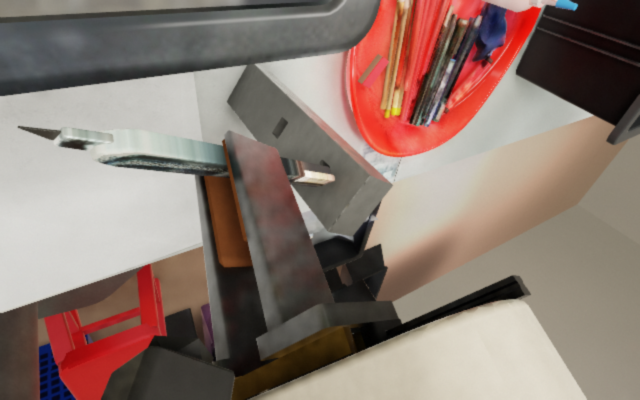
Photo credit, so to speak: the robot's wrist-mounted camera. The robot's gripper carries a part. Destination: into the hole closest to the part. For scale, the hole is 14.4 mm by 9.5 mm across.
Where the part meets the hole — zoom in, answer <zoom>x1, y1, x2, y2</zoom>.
<zoom>290, 140, 390, 240</zoom>
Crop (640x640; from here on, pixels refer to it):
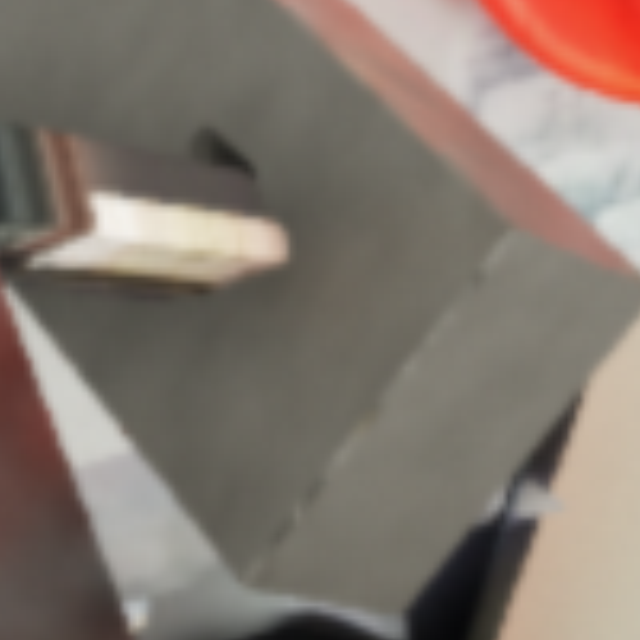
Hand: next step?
Swing the part's rear end 7 deg toward the top of the picture and 8 deg away from the viewer, pivoting on its leading end. Roll it 33 deg anticlockwise, as seen from its rear end. Shift the part 2.2 mm toward the top of the picture and 8.3 mm away from the viewer. Then slide it straight in.
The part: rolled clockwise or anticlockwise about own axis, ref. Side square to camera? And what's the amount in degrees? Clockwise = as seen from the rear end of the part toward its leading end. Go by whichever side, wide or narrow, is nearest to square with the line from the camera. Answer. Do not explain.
Anticlockwise, 26 deg
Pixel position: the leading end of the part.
(226, 242)
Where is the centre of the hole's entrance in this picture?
(190, 205)
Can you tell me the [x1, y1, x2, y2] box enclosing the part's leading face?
[165, 184, 291, 296]
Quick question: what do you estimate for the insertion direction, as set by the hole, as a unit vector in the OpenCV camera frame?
[0.65, 0.18, 0.73]
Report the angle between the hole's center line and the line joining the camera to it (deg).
44 deg
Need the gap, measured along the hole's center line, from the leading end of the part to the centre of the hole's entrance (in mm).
2.2 mm
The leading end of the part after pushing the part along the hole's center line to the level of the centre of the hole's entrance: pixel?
(241, 247)
